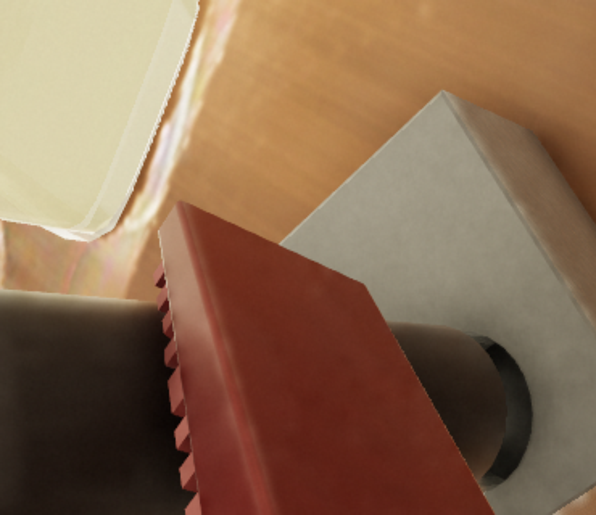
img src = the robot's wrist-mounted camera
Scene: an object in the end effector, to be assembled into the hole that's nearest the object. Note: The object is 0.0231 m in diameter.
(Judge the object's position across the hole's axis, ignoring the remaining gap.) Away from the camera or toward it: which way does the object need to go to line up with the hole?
away
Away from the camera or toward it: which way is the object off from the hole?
toward
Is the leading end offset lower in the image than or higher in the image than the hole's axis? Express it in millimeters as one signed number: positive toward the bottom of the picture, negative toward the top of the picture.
-0.6
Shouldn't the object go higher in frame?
No
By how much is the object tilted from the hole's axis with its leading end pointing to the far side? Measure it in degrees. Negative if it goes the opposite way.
1
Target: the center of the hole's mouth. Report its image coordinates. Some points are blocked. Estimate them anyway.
(459,412)
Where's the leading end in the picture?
(437,409)
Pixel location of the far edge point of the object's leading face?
(368,412)
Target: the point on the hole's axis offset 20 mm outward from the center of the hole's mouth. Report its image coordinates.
(378,416)
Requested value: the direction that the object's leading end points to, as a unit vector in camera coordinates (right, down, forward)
[0.55, 0.10, 0.83]
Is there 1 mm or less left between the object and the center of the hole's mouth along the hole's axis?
No
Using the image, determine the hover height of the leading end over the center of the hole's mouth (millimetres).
9.3
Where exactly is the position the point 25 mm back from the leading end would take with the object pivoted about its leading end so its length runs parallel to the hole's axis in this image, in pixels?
(319,414)
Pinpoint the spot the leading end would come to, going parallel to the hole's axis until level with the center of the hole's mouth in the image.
(472,407)
